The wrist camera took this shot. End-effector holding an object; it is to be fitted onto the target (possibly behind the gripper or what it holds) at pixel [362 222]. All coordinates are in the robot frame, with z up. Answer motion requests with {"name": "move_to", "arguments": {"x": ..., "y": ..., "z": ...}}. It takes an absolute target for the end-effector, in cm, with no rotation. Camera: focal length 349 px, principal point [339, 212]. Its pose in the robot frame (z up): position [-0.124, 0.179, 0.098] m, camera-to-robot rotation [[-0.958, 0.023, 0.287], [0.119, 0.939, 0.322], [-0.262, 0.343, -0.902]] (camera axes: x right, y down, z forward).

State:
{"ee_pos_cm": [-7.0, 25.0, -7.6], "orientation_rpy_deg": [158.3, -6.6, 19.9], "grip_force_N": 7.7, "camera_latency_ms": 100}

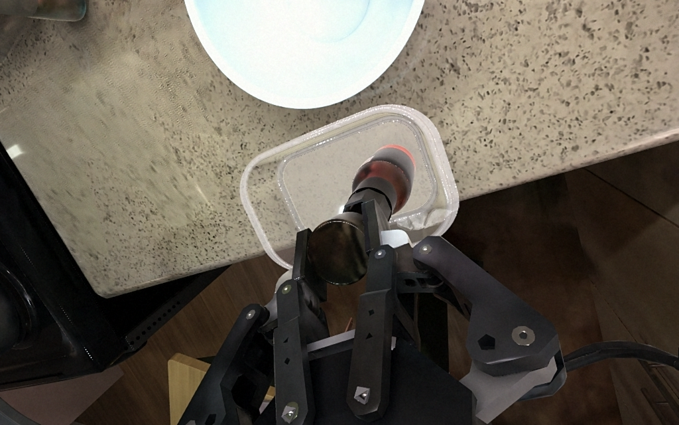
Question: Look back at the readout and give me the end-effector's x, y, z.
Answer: [-7.0, 25.0, -7.6]

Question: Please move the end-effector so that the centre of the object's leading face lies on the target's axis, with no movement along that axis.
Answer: {"name": "move_to", "arguments": {"x": -7.3, "y": 24.5, "z": -7.6}}
